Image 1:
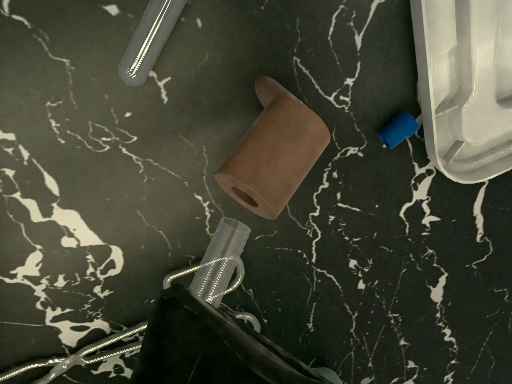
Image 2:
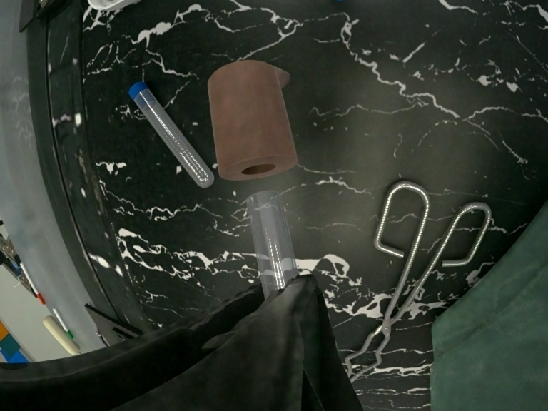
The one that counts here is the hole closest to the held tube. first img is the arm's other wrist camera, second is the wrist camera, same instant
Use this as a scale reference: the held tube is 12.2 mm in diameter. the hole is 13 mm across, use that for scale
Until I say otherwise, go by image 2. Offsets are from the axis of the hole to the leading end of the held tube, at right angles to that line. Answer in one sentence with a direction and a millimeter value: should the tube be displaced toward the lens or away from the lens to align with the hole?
It should be displaced 4.5 mm away from the lens.
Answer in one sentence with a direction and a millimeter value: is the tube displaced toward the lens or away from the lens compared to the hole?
It is displaced 4.5 mm toward the lens.
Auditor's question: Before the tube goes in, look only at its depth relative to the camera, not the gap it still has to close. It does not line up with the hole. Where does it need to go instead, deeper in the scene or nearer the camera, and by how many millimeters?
Deeper in the scene, 4.5 mm
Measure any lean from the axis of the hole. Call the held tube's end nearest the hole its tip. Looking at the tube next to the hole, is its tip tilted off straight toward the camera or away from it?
Its tip is tilted off away from the camera.
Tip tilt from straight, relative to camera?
14° away from the camera.
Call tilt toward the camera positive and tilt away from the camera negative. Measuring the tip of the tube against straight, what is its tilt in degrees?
-14°
